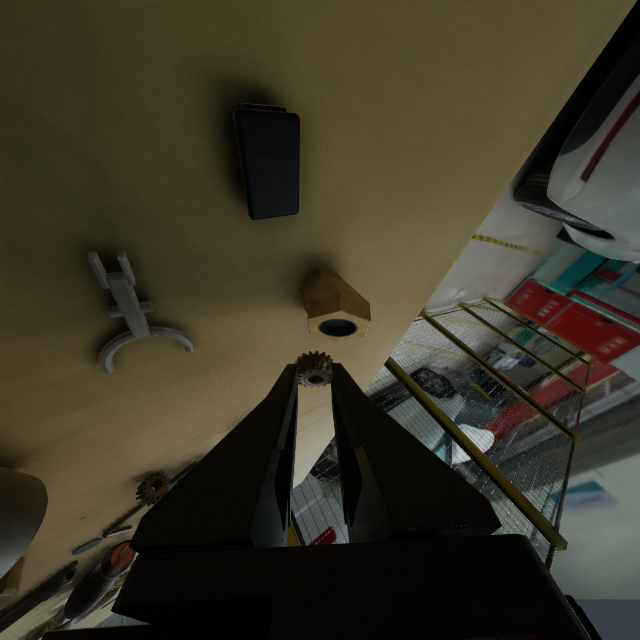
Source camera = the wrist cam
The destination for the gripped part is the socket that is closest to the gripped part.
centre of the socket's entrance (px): (338, 328)
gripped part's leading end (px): (314, 362)
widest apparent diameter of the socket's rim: 36 px
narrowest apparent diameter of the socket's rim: 16 px
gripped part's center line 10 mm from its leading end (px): (314, 378)
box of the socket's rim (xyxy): [320, 319, 356, 336]
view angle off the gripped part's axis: 56 deg
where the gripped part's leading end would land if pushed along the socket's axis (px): (316, 328)
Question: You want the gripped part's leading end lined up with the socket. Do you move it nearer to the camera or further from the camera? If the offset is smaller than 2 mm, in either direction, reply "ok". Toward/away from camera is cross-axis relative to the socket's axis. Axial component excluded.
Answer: ok
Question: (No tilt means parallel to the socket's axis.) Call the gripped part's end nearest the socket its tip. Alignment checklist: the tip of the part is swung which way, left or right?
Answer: left
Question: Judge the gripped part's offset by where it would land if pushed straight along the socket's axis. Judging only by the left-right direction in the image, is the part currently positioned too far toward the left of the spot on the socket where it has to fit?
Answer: Yes
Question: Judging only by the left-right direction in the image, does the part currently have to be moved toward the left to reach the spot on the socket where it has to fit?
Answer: No
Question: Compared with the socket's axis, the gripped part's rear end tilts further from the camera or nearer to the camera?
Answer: nearer
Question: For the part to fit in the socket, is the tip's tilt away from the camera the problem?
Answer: Yes
